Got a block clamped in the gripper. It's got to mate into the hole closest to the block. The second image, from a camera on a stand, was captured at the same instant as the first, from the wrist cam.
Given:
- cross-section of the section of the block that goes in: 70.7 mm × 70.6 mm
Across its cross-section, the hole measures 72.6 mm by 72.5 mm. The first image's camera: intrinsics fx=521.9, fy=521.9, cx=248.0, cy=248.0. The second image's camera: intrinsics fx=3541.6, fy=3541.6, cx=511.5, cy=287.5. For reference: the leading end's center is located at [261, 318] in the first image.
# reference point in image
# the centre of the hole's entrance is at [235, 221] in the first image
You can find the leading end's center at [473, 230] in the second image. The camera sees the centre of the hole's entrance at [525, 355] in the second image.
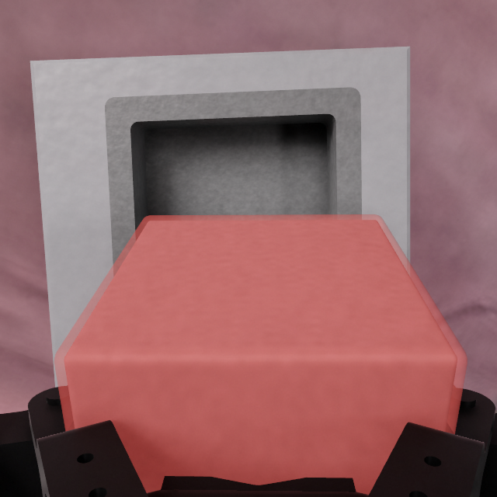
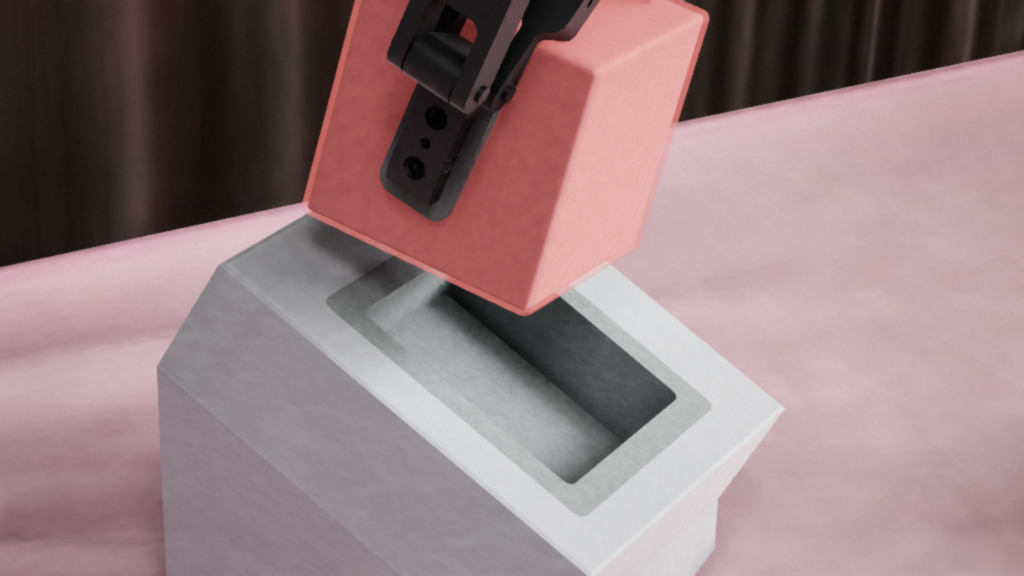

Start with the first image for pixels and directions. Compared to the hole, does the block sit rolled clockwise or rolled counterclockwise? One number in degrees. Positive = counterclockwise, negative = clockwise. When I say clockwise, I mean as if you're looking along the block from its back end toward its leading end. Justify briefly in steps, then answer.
Across its leading end, its midline runs from [151, 317] to [372, 318]
Matched to the hole, that would run from [151, 320] to [372, 315]
So it's rolled about 2° clockwise
Final answer: -2
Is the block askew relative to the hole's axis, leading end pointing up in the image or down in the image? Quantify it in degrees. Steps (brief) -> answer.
Leading end at [261, 318]
50 mm back along its center line: [260, 431]
If it were straight, that would be at [263, 373]
The difference has a component of 61.9 px down in the image
At about 4.29 px/mm, that's 61.9 / 4.29 = 14.4 mm
Its back end leans asin(14.4 / 50) = 17° that way, so its leading end points up in the image
Final answer: up, 17 degrees
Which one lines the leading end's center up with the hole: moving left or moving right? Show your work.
Leading end at [261, 318], hole at [235, 221]
Gap along the axis ≈ 24.3 mm
Pushed straight in, it lands at [260, 301]
Its miss has a component of 24.9 px right
Scale that way ≈ 2.78 px/mm
Offset = 24.9 / 2.78 = 9.0 mm
Final answer: left
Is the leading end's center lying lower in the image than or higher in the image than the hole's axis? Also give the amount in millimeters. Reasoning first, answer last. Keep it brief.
Leading end at [261, 318], hole at [235, 221]
Gap along the axis ≈ 24.3 mm
Pushed straight in, it lands at [260, 301]
Its miss has a component of 80.3 px down in the image
Scale that way ≈ 2.76 px/mm
Offset = 80.3 / 2.76 = 29.1 mm
Final answer: lower, 29.1 mm
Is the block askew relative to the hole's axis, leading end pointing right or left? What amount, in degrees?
right, 1 degree
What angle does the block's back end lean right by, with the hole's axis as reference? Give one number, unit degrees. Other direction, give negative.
-1
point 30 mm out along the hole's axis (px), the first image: [231, 227]
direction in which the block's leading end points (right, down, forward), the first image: [0.03, -0.39, 0.92]
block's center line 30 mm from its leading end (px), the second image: [501, 130]
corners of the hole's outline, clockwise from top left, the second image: [361, 311], [483, 233], [681, 396], [570, 486]
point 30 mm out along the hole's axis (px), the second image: [579, 275]
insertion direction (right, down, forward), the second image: [-0.48, 0.72, 0.50]
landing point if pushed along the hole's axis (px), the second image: [430, 295]
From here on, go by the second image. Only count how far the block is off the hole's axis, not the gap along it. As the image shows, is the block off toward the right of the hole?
No
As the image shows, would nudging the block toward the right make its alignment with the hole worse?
No
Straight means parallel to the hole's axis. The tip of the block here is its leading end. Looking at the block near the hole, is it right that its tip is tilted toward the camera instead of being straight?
Yes
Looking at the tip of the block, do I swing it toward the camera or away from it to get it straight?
Away
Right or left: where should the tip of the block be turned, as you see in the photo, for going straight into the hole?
left
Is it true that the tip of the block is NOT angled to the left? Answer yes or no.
yes
